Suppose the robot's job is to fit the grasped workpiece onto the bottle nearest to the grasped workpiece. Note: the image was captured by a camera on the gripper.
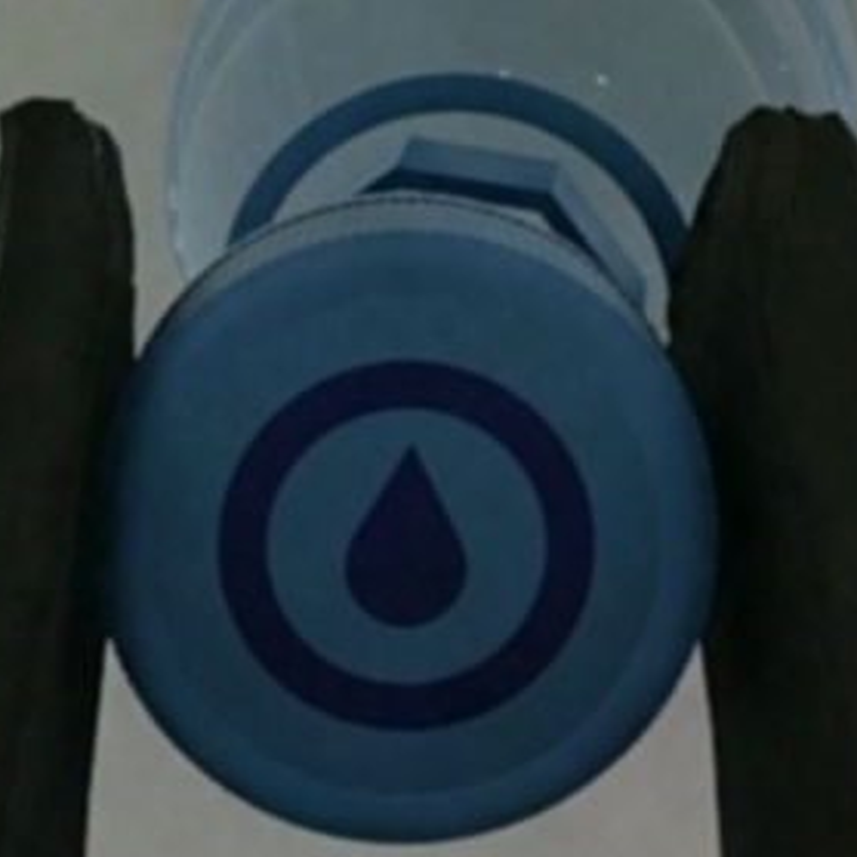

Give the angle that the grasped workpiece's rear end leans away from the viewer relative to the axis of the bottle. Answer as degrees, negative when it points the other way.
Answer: -7

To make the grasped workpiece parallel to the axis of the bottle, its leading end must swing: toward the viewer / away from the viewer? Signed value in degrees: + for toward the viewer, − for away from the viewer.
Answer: 7

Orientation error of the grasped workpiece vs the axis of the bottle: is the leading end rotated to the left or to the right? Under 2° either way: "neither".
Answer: Left

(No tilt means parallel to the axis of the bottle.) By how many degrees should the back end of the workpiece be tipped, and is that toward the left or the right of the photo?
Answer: 5°, toward the left.
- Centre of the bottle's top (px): [443, 360]
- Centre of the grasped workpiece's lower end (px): [403, 482]
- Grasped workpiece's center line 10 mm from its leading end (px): [405, 529]
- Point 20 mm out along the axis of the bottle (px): [409, 461]
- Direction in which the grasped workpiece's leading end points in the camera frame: [-0.03, -0.08, 1.00]
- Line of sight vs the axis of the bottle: 17°
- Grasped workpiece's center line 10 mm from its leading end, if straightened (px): [381, 547]
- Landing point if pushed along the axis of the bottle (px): [441, 365]
